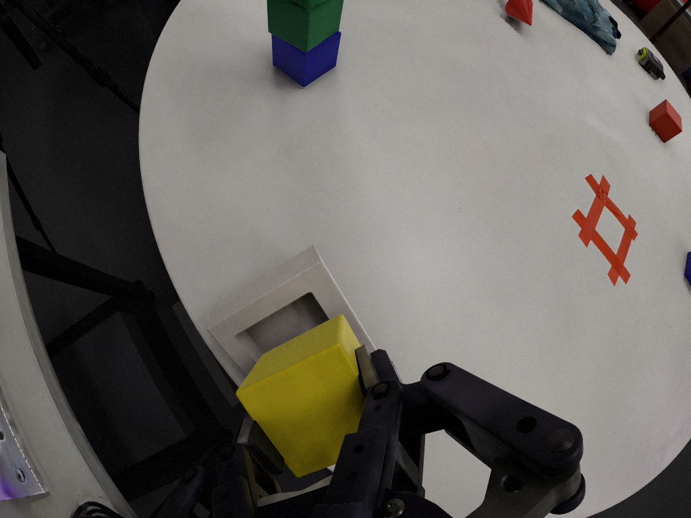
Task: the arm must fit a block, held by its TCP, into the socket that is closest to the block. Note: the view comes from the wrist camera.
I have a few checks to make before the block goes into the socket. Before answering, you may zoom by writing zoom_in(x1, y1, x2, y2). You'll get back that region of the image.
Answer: zoom_in(130, 190, 440, 500)
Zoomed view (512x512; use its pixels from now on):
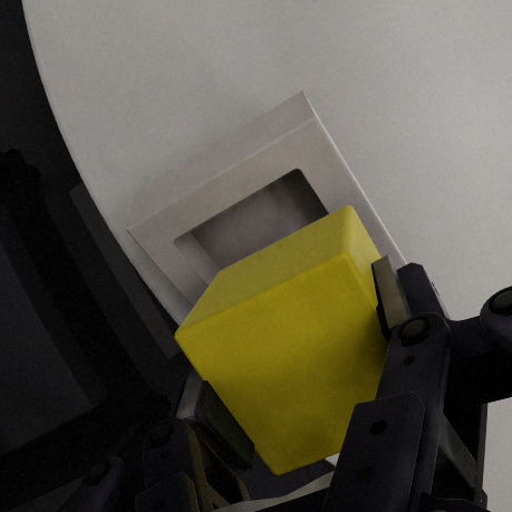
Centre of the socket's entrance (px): (273, 258)
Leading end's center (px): (320, 303)
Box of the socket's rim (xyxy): [170, 166, 368, 335]
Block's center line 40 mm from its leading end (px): (312, 361)
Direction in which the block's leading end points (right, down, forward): [0.00, -0.06, 1.00]
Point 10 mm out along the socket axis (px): (276, 274)
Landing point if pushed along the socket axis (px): (310, 266)
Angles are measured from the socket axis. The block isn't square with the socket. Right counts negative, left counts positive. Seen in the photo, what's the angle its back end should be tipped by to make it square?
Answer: -10°
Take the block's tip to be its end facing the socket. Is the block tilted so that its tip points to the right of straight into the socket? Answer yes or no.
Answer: yes
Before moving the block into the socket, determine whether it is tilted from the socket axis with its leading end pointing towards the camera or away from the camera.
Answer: Away
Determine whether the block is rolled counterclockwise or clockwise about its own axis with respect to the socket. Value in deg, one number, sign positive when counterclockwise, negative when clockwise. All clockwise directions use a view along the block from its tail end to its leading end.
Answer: -1
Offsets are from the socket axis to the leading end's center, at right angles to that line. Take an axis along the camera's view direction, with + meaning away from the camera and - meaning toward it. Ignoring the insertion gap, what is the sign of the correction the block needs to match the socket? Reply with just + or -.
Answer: -
